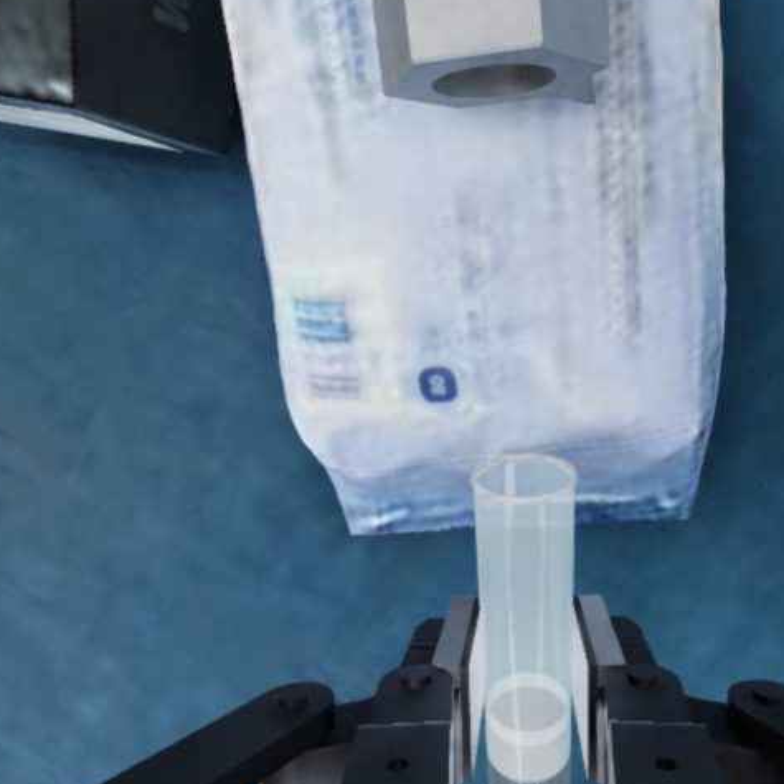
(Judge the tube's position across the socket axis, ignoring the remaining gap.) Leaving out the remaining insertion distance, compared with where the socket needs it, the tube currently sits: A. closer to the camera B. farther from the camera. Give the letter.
A
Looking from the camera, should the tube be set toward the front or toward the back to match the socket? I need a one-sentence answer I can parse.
It should be set toward the back.
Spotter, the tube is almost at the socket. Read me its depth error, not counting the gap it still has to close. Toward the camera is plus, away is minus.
+9 mm
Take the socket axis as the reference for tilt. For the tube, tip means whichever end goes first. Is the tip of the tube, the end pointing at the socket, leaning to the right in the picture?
Yes
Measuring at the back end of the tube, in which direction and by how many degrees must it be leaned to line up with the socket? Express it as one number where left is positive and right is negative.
-3.3°
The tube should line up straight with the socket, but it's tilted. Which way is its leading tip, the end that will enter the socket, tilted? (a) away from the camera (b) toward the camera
b
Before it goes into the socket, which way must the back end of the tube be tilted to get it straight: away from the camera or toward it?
The back end must be tilted 8.0° toward the camera.
